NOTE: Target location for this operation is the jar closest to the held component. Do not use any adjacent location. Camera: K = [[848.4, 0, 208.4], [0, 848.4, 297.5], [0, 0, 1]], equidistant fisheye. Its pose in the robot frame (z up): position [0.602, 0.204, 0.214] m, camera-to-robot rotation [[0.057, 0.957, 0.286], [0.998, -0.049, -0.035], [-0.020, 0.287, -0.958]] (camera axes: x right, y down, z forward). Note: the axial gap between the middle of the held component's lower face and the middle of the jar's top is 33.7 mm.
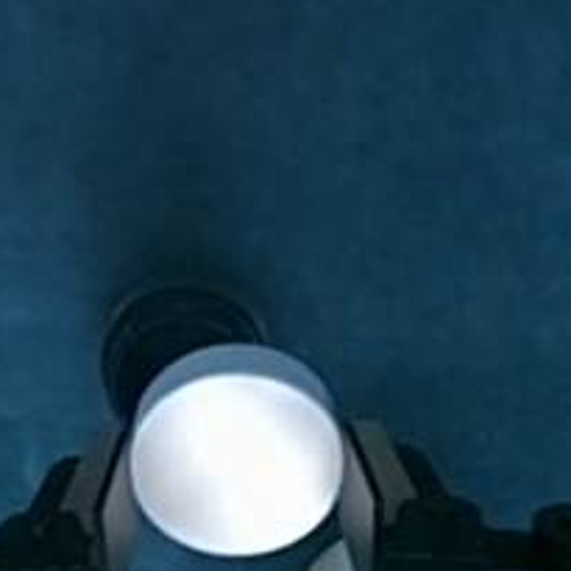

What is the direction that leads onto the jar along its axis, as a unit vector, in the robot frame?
[0.00, 0.00, -1.00]
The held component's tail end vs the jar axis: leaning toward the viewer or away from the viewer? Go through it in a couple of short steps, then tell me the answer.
If it were straight, the held component would be seen about 26° from end-on
It's seen about 30° from end-on
Its tail end leans 30 - 26 = 4° away from the viewer, so its leading end points toward the viewer
Answer: Away
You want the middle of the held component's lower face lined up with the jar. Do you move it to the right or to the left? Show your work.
Leading end at (236, 437), jar at (182, 386)
Gap along the axis ≈ 33.7 mm
Pushed straight on, it lands at (234, 373)
Its miss has a component of 52.0 px to the right
Scale that way ≈ 4.31 px/mm
Offset = 52.0 / 4.31 = 12.1 mm
Answer: Left
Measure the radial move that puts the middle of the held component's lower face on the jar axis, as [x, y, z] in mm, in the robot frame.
[2.7, -12.4, 0.0]
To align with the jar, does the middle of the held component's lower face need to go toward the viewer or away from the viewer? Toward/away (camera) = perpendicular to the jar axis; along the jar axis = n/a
Away
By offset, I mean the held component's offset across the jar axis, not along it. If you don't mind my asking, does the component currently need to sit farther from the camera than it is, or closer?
farther
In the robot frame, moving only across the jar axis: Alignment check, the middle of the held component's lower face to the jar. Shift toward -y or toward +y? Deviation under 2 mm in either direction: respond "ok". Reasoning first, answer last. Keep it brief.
Move to the right ≈ -12.1 mm, along [0.11, 0.99, 0.00]
Move away from the viewer ≈ 4.0 mm, along [0.99, -0.11, 0.00]
y: -12.1 × 0.99 + 4.0 × -0.11 = -12.4 mm
Answer: -y
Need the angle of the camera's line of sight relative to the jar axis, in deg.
23
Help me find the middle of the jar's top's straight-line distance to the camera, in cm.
19.8 cm
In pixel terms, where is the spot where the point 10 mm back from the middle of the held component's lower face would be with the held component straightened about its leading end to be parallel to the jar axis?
(237, 461)
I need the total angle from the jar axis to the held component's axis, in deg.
4
